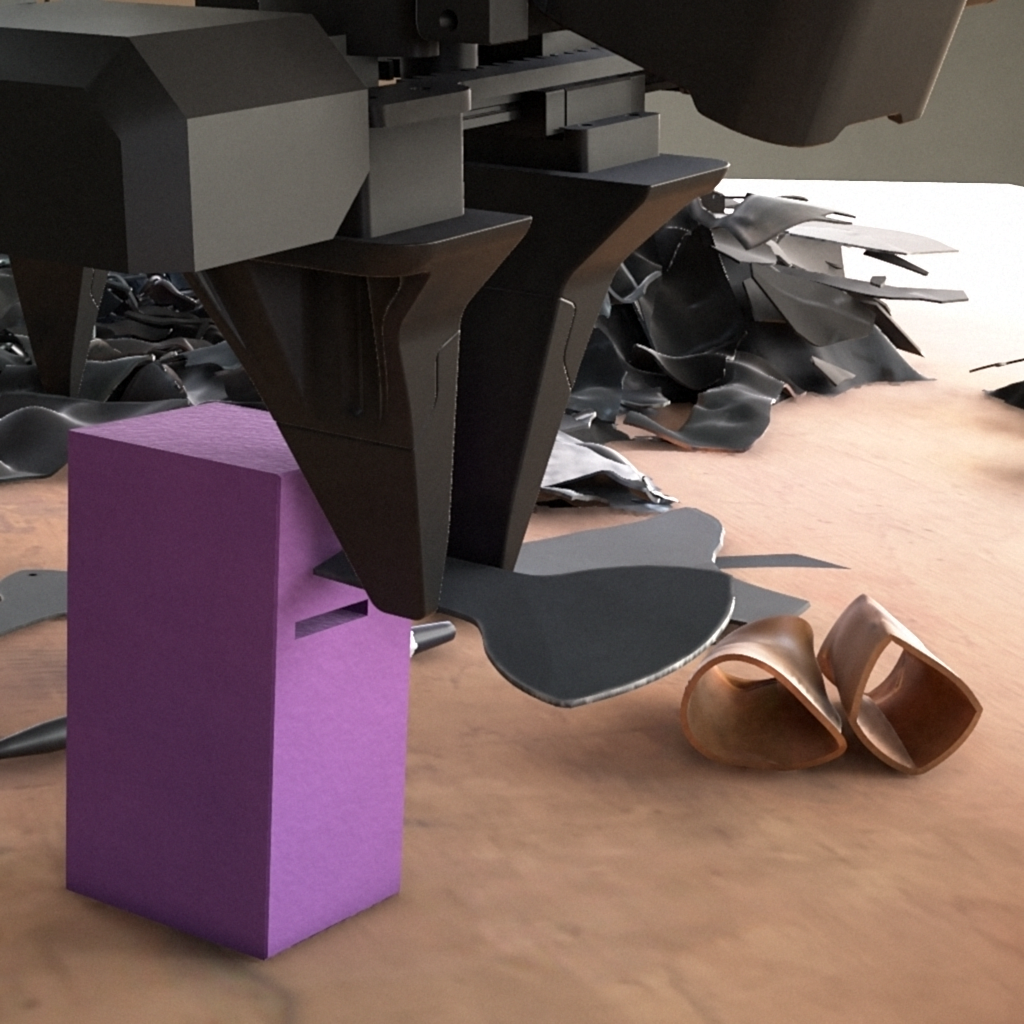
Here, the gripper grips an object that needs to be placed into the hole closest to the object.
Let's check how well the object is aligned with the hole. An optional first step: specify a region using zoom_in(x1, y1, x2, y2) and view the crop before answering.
zoom_in(220, 270, 710, 760)
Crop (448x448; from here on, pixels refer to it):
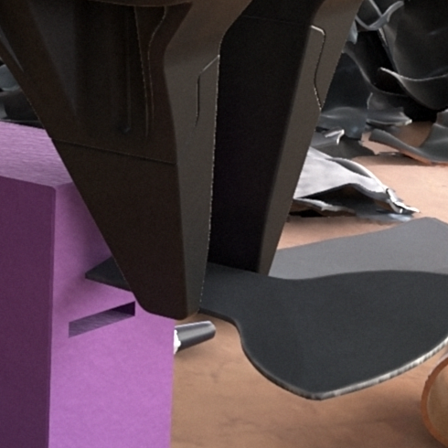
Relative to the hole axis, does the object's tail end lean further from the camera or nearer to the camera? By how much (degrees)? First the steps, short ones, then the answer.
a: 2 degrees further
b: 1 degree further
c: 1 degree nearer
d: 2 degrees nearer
If it were straight, the object would be seen about 54° from end-on
It's seen about 52° from end-on
Its tail end leans 54 - 52 = 2° nearer to the camera, so its leading end points further from the camera
Answer: d
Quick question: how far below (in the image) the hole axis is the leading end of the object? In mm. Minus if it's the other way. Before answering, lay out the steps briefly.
Leading end at (108, 261), hole at (102, 319)
Gap along the axis ≈ 0.7 mm
Pushed straight in, it lands at (105, 260)
Its miss has a component of 57.4 px toward the top of the picture
Scale that way ≈ 5.29 px/mm
Offset = 57.4 / 5.29 = 10.9 mm
Answer: -10.9
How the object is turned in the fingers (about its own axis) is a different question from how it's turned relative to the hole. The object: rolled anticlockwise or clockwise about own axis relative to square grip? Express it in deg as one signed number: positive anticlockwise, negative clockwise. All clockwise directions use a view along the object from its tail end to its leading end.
8
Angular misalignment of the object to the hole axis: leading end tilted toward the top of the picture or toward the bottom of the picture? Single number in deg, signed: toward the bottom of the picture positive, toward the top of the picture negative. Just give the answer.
-1
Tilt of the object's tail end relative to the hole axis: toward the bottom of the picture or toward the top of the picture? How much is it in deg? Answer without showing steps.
down, 1 degree
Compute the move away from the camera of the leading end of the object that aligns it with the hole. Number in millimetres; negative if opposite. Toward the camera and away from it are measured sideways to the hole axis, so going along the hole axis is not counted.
3.7
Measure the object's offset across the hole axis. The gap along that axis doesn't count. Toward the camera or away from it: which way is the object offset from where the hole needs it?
Toward
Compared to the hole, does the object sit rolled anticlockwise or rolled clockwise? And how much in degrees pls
anticlockwise, 13 degrees
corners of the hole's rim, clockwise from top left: (68, 322), (135, 300), (135, 316), (68, 338)
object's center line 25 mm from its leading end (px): (213, 288)
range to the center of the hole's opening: 39.4 cm
